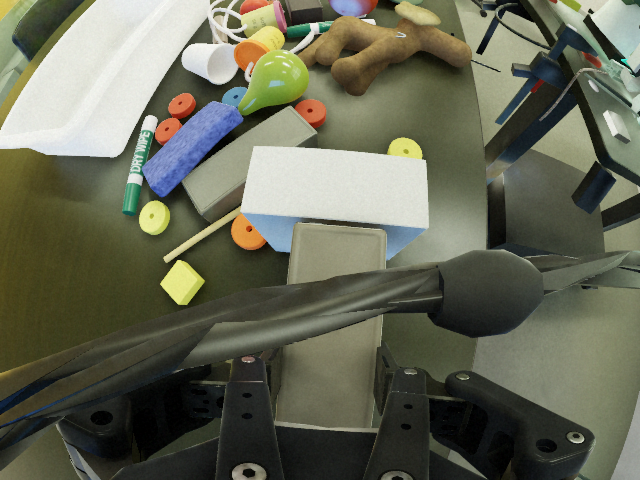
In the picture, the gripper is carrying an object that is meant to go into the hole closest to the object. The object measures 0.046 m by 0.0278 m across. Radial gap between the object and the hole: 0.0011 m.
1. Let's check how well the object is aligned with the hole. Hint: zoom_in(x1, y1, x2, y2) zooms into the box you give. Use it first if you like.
zoom_in(220, 140, 560, 480)
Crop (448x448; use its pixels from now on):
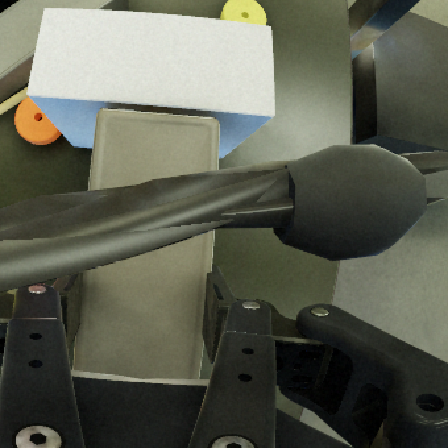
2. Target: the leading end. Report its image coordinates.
(156, 122)
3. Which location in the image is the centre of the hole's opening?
(156, 121)
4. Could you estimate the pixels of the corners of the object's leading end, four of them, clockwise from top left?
(97, 107), (220, 117), (205, 134), (103, 126)
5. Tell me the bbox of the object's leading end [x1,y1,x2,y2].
[97, 107, 220, 134]
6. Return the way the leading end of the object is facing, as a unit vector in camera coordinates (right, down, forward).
[0.09, -0.97, 0.24]
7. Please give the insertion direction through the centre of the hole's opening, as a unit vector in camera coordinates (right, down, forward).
[0.10, -0.97, 0.23]
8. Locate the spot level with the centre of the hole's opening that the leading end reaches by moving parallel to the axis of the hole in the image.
(157, 112)
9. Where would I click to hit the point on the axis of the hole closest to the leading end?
(155, 131)
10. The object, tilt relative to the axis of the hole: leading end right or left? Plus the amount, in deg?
Left, 1°
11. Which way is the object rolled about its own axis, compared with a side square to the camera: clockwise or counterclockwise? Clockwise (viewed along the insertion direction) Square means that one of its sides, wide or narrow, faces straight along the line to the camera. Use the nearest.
Clockwise
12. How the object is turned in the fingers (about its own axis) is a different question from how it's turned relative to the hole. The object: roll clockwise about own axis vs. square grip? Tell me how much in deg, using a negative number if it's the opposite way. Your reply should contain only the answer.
2
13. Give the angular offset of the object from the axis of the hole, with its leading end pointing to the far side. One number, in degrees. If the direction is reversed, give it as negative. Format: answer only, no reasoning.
0
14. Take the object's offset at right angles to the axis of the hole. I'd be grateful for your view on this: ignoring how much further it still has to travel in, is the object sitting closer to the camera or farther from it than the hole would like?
closer
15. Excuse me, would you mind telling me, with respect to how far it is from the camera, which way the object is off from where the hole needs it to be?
Too near the camera
